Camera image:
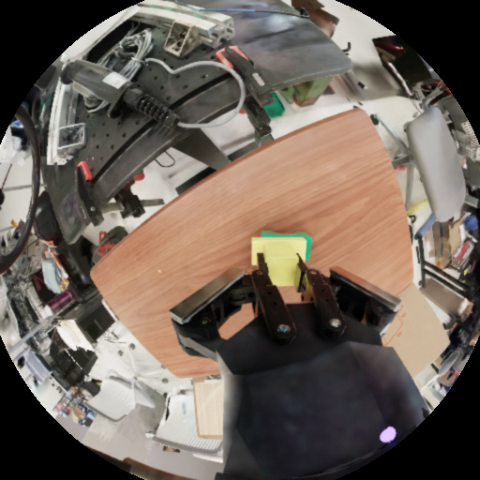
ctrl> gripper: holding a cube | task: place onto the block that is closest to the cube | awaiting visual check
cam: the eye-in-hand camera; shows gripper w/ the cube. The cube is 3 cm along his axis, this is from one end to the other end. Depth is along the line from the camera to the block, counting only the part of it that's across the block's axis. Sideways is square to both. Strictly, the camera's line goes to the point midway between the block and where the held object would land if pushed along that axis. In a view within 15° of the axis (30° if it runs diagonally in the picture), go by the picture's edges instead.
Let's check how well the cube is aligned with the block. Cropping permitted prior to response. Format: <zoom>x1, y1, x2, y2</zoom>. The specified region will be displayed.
<zoom>210, 190, 320, 300</zoom>
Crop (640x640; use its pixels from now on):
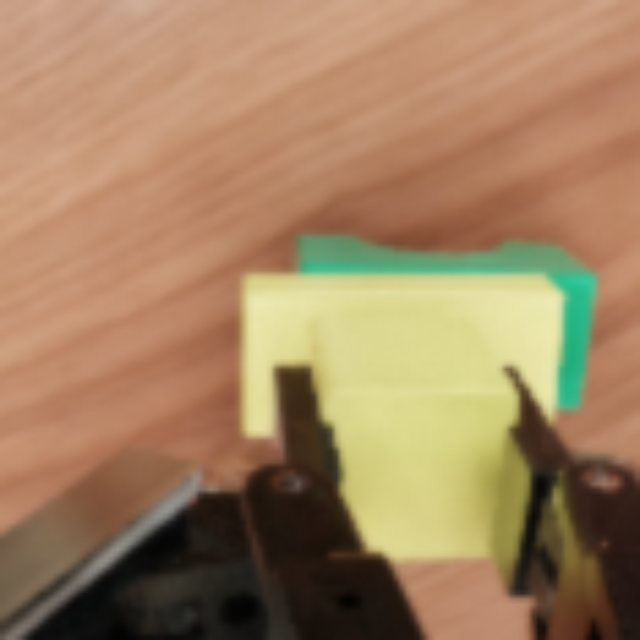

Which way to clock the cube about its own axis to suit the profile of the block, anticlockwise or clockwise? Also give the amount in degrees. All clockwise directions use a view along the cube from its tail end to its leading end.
Anticlockwise, 1°

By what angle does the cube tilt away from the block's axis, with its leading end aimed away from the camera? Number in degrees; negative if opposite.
-5

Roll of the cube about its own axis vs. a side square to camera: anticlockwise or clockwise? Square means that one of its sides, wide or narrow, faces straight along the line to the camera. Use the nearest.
Clockwise
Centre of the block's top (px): (405, 366)
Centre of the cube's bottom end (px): (385, 393)
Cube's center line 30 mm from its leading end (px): (412, 480)
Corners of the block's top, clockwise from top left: (242, 290), (567, 291), (553, 436), (242, 439)
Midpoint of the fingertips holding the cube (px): (390, 416)
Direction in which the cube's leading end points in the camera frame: [0.05, -0.33, 0.94]
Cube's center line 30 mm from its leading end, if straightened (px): (409, 465)
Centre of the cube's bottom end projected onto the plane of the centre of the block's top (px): (376, 366)
